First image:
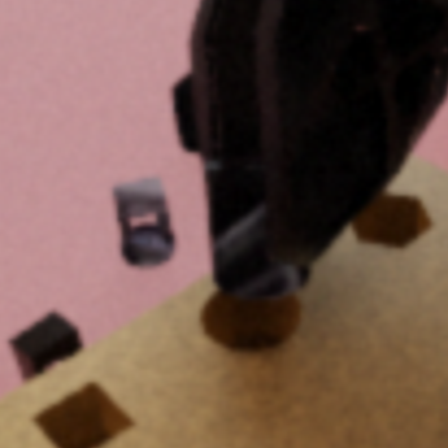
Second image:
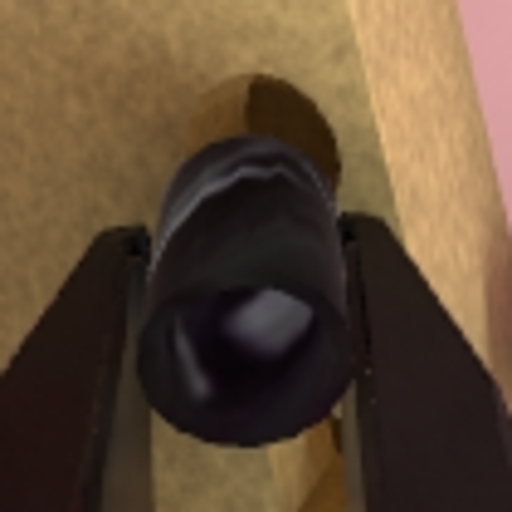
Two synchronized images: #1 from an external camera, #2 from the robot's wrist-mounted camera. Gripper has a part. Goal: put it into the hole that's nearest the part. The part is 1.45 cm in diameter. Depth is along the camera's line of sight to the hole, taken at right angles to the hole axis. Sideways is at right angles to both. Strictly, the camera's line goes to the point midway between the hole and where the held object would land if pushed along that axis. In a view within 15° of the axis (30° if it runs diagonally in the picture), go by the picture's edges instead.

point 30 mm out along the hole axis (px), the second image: [40, 314]
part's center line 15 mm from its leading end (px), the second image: [246, 311]
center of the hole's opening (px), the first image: [251, 314]
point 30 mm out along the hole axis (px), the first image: [236, 150]
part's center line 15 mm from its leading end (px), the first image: [256, 195]
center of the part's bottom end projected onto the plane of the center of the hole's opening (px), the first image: [264, 307]
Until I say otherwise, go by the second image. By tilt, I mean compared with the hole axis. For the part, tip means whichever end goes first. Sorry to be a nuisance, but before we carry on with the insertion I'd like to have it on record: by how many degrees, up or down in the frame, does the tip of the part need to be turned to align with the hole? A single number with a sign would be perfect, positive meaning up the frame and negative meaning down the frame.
-25°
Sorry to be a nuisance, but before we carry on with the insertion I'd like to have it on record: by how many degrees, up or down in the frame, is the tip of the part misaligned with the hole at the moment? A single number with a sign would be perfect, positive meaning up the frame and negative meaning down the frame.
+25°
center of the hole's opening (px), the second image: [260, 158]
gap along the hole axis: 2.7 mm
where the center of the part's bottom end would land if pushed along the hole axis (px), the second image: [262, 184]
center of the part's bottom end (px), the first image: [263, 294]
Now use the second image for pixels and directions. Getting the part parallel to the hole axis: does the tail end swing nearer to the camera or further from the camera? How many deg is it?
13° further
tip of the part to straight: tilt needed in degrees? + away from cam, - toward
-13°
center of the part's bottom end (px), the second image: [249, 194]
